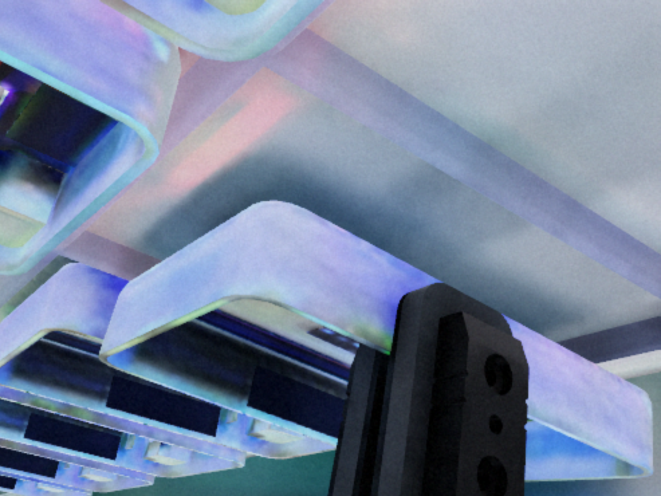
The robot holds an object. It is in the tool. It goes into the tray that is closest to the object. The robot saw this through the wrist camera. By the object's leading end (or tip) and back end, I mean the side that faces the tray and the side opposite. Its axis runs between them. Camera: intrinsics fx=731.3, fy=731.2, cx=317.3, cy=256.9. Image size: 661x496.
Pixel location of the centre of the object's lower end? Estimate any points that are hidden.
(387, 338)
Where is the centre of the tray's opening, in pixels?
(387, 291)
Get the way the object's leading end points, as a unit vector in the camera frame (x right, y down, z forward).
[0.18, -0.88, 0.44]
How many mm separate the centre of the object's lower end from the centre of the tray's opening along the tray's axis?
6.7 mm
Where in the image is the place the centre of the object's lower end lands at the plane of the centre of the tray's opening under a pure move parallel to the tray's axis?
(389, 310)
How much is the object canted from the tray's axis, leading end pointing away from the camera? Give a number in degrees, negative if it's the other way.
-1
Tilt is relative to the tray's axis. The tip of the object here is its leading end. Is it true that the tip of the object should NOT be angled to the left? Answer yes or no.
no
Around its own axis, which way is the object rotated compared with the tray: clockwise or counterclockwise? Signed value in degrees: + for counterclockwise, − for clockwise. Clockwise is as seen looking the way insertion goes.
1
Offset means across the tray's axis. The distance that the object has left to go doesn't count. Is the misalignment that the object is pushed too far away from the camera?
Yes
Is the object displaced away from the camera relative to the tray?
Yes
